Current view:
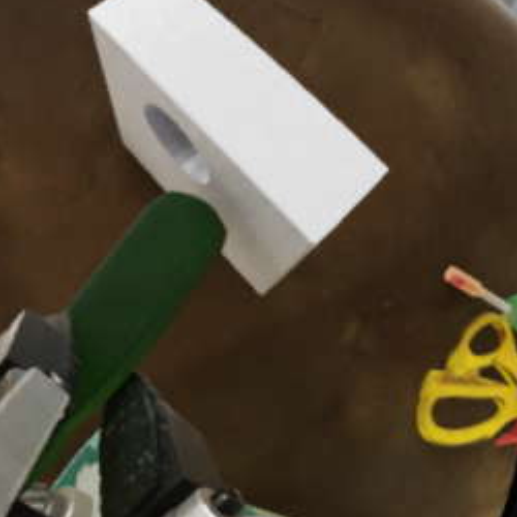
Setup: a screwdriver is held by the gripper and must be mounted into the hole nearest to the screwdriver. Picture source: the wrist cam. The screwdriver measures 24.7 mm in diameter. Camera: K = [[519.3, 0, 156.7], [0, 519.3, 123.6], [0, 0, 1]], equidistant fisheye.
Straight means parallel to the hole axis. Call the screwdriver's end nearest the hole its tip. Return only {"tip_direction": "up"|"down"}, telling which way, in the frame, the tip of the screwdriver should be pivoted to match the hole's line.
{"tip_direction": "down"}
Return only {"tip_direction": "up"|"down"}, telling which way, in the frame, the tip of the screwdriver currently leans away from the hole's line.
{"tip_direction": "up"}
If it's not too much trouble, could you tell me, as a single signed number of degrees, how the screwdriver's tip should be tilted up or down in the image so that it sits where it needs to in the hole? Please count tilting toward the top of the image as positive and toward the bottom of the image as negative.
-11.1°
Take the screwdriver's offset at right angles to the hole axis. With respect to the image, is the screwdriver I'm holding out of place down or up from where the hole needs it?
down
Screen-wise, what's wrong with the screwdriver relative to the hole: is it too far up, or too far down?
It's too far down on the screen.
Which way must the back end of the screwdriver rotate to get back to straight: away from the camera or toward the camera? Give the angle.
Away from the camera, 11.2°
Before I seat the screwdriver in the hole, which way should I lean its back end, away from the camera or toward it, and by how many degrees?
Away from the camera, by 11.2 degrees.
